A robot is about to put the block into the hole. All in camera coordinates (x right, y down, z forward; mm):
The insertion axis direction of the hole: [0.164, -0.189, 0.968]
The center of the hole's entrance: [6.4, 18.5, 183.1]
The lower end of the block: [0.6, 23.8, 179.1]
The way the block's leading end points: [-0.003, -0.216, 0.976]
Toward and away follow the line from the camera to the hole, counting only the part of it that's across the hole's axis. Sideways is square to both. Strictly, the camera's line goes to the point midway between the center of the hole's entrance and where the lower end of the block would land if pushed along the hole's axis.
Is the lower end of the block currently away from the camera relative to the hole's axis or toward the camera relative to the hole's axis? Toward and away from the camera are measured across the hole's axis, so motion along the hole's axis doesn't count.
Away

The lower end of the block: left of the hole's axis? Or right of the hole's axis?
Left

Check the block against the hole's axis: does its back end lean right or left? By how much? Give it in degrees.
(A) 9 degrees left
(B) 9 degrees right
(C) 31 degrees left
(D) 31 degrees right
B
